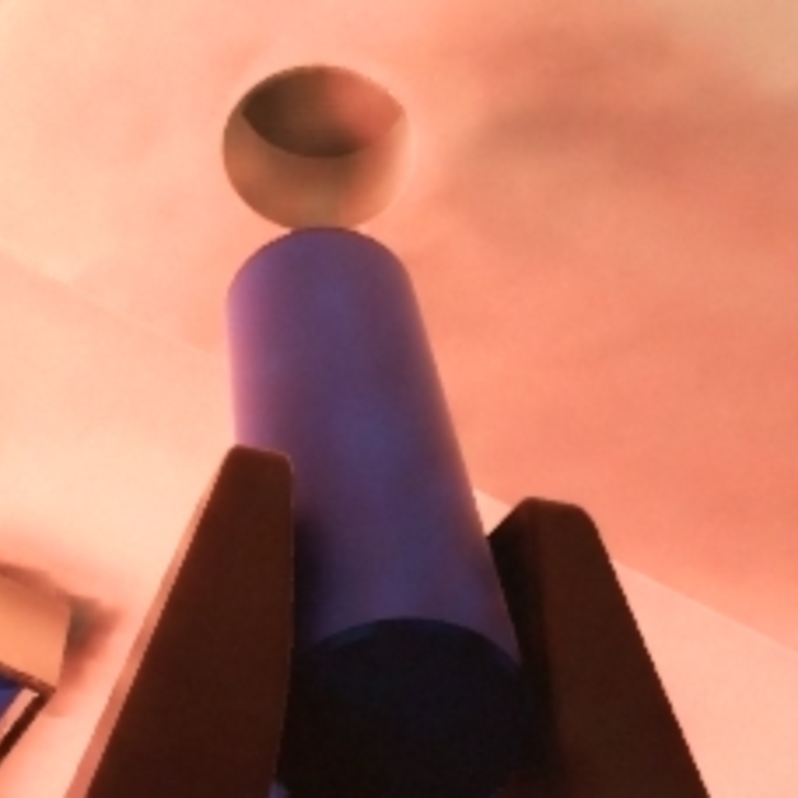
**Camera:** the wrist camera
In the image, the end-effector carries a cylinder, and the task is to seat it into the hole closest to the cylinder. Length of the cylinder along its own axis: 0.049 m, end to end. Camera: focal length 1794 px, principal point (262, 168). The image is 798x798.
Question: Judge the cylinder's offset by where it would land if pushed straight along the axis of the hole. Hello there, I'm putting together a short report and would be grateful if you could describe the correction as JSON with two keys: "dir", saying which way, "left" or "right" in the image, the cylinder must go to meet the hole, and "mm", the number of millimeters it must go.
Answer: {"dir": "left", "mm": 0.6}
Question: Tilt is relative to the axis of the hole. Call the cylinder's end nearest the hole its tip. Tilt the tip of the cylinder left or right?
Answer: Right
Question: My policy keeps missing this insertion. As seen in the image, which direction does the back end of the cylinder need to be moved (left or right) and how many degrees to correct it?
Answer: Left, 6 degrees
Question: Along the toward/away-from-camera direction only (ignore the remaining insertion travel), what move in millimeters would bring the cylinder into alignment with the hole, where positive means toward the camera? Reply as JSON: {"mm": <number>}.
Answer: {"mm": 3.6}
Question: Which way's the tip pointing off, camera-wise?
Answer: Away from the camera.
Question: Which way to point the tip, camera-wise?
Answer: Toward the camera.
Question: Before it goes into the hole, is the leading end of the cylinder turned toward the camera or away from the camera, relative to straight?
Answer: away
